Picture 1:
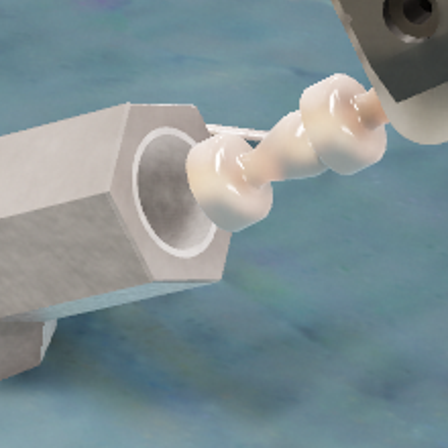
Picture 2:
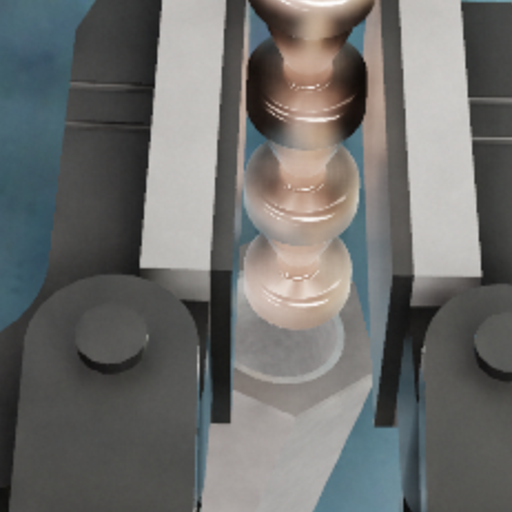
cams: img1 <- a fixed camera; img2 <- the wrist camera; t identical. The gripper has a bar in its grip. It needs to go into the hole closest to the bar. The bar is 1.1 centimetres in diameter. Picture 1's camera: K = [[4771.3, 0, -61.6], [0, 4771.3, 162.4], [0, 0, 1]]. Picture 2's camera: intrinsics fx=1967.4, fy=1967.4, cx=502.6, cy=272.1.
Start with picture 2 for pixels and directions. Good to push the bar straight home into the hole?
Not yet. Swing the bar's back end 10° right and 13° to the far side, pivoting on its leading end. Then guide it straight in.
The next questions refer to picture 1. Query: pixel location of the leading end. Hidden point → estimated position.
(212, 190)
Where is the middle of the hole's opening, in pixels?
(176, 192)
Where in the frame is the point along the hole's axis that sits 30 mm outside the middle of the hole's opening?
(379, 142)
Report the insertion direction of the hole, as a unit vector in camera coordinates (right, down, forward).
[-0.72, 0.19, 0.66]
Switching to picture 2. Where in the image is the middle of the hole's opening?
(274, 325)
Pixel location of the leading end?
(296, 286)
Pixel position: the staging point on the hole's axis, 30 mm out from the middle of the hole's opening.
(352, 130)
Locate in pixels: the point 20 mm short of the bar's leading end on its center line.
(302, 178)
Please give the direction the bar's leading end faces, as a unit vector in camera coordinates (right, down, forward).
[-0.11, 0.52, 0.85]
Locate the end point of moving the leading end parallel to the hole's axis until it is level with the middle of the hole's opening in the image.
(282, 321)
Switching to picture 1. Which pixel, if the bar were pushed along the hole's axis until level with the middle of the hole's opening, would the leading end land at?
(173, 200)
